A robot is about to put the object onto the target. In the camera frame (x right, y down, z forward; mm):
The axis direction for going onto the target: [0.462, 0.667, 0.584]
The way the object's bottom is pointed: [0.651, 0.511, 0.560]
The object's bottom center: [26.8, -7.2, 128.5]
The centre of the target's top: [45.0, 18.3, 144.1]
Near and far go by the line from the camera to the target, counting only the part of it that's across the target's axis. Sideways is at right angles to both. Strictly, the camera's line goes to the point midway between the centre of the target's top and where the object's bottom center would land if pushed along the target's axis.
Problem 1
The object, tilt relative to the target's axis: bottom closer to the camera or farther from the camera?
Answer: Farther
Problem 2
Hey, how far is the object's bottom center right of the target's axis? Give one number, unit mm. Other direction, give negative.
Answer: -1.9
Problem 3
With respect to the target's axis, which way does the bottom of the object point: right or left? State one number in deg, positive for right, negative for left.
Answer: 14
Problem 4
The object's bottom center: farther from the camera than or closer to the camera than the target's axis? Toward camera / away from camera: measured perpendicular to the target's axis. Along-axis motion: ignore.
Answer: Farther
